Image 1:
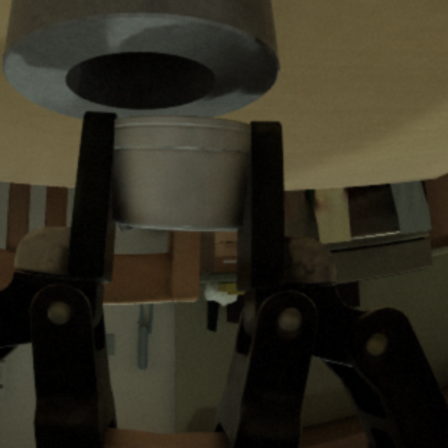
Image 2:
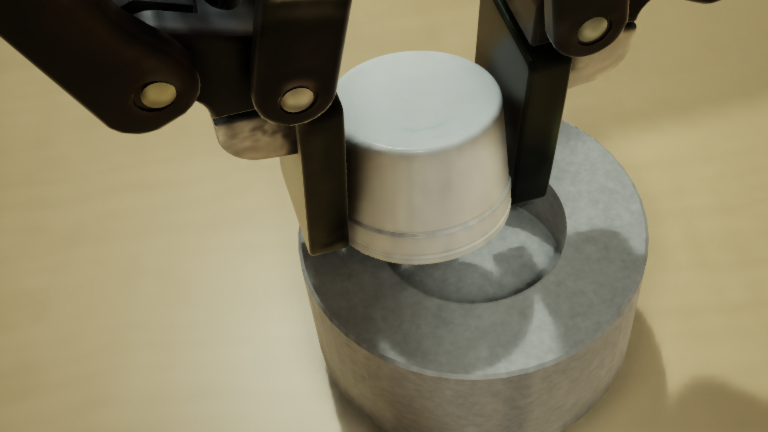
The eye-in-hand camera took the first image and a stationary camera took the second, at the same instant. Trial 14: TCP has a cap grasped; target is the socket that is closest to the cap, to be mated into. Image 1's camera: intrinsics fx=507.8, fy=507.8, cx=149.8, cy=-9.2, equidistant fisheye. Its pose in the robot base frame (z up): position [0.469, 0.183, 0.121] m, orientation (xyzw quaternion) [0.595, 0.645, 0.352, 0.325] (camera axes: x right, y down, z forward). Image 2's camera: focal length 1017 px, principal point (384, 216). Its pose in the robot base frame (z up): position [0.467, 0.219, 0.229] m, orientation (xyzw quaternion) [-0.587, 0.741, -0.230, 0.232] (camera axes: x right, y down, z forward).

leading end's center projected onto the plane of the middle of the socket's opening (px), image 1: (181, 84)
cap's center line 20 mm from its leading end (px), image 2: (414, 112)
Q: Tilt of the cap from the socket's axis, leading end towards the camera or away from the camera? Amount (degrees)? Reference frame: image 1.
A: towards, 10 degrees
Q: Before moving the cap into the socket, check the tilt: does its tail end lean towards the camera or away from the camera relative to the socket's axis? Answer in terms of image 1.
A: away
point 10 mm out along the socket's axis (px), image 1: (140, 124)
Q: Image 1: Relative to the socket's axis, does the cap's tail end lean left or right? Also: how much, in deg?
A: left, 4 degrees
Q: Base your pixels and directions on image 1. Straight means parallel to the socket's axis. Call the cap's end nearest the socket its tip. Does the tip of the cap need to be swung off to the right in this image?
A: No.
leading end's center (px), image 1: (182, 126)
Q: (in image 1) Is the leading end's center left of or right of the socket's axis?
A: right
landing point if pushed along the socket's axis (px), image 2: (422, 236)
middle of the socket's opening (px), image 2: (470, 223)
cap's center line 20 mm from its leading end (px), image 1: (178, 212)
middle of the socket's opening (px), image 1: (140, 84)
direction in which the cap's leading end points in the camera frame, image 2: [0.07, 0.75, 0.66]
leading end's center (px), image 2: (419, 202)
